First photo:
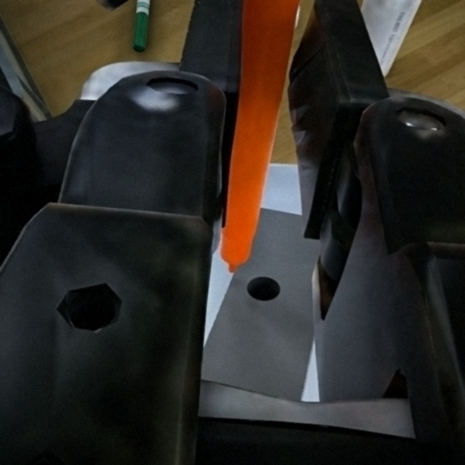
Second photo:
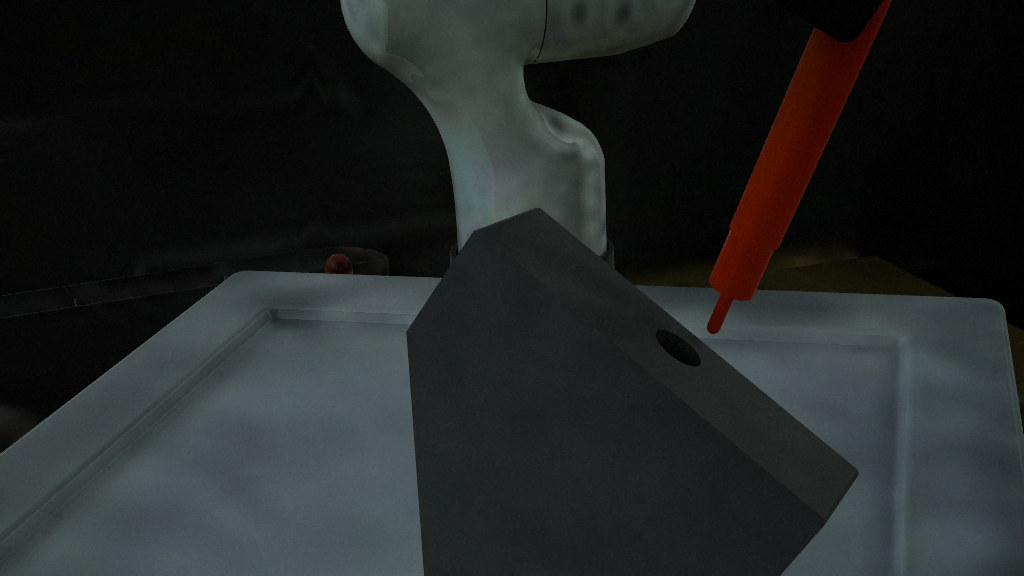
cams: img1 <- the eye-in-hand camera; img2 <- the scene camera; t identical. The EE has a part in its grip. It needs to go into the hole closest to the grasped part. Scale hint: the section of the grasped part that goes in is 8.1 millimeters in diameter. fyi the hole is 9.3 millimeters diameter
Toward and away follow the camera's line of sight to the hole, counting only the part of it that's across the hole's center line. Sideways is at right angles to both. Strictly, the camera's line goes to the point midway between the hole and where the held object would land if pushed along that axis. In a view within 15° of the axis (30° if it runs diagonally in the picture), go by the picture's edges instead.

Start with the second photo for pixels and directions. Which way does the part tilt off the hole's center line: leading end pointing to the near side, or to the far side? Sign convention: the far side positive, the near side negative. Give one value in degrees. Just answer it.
+6
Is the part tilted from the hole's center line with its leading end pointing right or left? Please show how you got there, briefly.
Leading end at (711, 333)
50 mm back along its center line: (823, 77)
If it were straight, that would be at (888, 105)
The difference has a component of 67.8 px left
At about 6.23 px/mm, that's 67.8 / 6.23 = 10.9 mm
Its rear end leans asin(10.9 / 50) = 13° that way, so its leading end points right
Answer: right
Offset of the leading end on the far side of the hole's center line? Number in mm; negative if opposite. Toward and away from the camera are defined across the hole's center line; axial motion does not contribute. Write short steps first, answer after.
The second photo: leading end at (711, 333), hole at (678, 348)
The first photo: leading end at (231, 271), hole at (263, 288)
Let g be the gap along the axis, d the offset away from the second photo's camera, and s the offset to the right in the second photo
s ≈ 2.9 mm
In the second photo it looks 5.6 mm out along the axis: 0.93 g + 0.37 d = 5.6
In the first photo it looks -9.3 mm across the axis (right is positive): -1.0 d + 0.08 s = -9.3
Solving: g = 2.2 mm, d = 9.5 mm
Answer: +9.5
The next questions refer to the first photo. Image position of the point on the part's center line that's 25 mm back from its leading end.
(239, 216)
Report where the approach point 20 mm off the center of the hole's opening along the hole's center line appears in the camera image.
(267, 233)
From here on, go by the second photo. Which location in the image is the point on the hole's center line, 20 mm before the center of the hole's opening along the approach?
(746, 259)
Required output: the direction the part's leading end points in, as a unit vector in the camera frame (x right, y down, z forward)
[-0.30, 0.83, 0.46]
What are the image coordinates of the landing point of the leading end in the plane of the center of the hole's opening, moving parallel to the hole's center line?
(703, 342)
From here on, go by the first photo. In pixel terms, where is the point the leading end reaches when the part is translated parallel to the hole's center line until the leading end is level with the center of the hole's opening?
(231, 276)
